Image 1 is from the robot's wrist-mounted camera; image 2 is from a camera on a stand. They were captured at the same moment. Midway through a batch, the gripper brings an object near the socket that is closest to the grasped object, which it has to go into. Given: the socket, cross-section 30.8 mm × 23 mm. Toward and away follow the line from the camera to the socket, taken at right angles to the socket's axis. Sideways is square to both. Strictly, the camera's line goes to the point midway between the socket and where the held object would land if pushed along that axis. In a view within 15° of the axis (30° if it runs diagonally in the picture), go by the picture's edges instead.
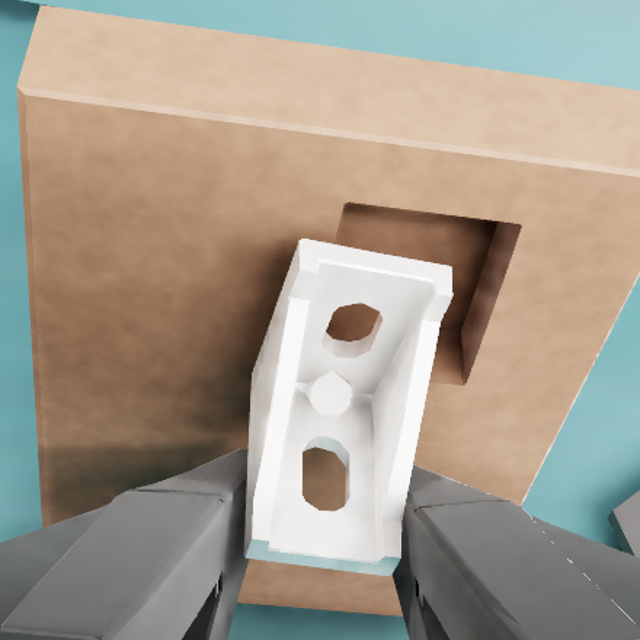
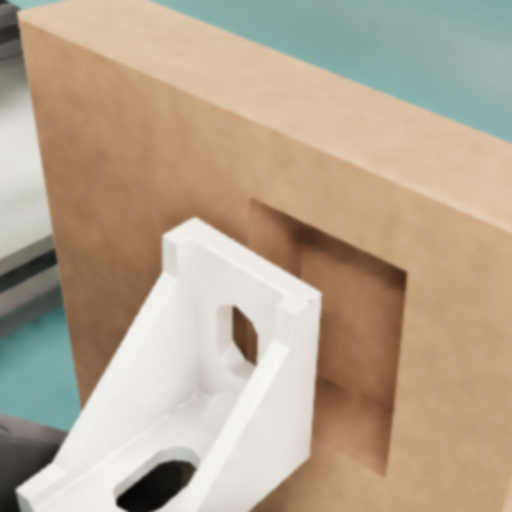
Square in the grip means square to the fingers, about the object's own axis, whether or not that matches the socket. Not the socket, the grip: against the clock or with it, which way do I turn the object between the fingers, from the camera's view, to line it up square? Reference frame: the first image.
against
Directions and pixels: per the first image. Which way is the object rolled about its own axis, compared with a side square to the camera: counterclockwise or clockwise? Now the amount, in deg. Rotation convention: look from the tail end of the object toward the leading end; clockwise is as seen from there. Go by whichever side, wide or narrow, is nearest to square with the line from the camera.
clockwise, 14 degrees
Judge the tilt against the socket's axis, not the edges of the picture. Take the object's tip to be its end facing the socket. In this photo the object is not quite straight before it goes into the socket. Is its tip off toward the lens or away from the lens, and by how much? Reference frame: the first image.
Toward the lens, 3°
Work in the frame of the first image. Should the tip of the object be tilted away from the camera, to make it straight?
Yes
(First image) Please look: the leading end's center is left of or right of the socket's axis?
left
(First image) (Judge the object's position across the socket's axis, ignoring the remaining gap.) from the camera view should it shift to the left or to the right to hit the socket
to the right
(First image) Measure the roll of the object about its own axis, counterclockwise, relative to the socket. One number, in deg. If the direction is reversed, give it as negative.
-5
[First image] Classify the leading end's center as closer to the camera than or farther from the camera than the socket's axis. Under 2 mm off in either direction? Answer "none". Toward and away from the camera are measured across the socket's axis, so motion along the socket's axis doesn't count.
none
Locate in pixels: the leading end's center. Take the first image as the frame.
[347, 323]
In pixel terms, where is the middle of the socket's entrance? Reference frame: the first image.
[407, 301]
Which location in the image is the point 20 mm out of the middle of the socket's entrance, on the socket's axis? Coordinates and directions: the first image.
[413, 425]
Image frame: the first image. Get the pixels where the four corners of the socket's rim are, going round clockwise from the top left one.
[339, 200], [528, 224], [465, 386], [302, 368]
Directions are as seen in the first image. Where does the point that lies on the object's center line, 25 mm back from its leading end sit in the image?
[345, 492]
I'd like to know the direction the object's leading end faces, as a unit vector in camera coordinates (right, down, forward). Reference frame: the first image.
[0.01, -0.81, 0.59]
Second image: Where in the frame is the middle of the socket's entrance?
[318, 343]
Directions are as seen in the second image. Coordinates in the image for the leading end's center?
[253, 342]
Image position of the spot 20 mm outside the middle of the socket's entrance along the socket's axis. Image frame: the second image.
[195, 433]
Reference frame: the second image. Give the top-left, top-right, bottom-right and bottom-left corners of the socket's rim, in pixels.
[245, 194], [412, 273], [385, 478], [246, 398]
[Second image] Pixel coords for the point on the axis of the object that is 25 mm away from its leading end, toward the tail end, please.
[85, 467]
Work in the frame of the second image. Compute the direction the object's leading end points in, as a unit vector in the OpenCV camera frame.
[0.53, -0.51, 0.68]
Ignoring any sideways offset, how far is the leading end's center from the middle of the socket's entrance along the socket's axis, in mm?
3.1 mm
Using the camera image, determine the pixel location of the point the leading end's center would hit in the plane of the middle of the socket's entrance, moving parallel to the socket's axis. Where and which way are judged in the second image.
[270, 331]
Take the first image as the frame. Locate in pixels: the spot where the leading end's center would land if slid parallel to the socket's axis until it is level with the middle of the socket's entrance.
[347, 305]
